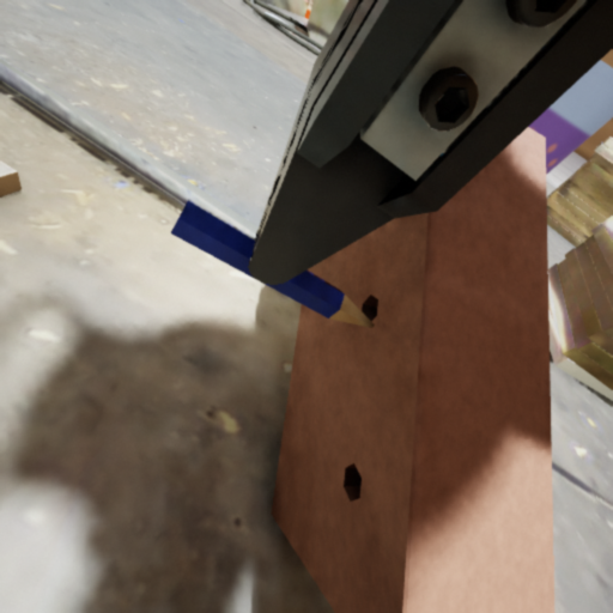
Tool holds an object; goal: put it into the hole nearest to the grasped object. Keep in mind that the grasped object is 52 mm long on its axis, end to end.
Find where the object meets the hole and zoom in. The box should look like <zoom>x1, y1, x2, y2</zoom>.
<zoom>250, 260, 430, 440</zoom>
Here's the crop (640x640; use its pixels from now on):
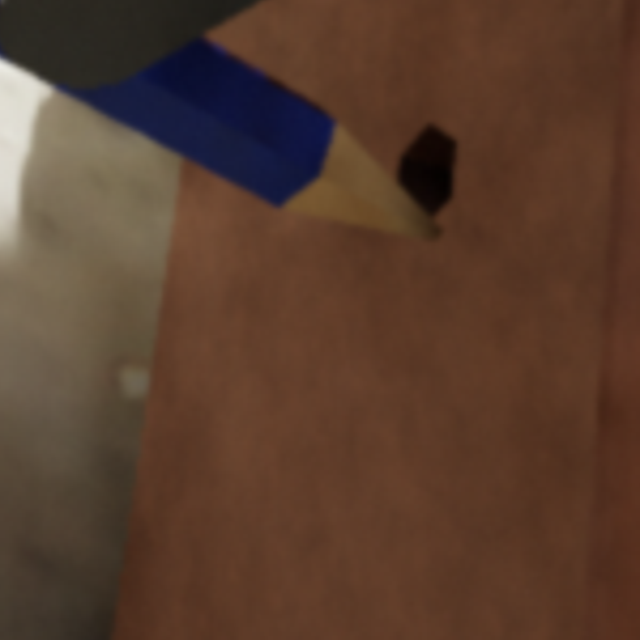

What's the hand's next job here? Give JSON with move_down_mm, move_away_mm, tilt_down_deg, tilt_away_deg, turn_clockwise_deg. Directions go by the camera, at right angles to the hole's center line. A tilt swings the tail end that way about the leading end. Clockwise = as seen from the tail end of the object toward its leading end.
{"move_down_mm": -4.1, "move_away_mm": 7.3, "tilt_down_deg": 14, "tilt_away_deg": 6, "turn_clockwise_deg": 0}

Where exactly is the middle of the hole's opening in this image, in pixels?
[424, 176]

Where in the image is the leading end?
[436, 233]

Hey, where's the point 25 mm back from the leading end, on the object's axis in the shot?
[160, 76]

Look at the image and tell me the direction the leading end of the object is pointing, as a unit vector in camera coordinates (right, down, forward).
[0.79, 0.43, 0.44]

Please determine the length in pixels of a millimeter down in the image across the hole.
12.5

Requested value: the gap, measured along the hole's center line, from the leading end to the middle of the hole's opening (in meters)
0.0024 m

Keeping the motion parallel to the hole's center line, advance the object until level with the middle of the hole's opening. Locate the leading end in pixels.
[464, 239]

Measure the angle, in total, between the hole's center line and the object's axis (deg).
15.2°

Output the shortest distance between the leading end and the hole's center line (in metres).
0.0083 m
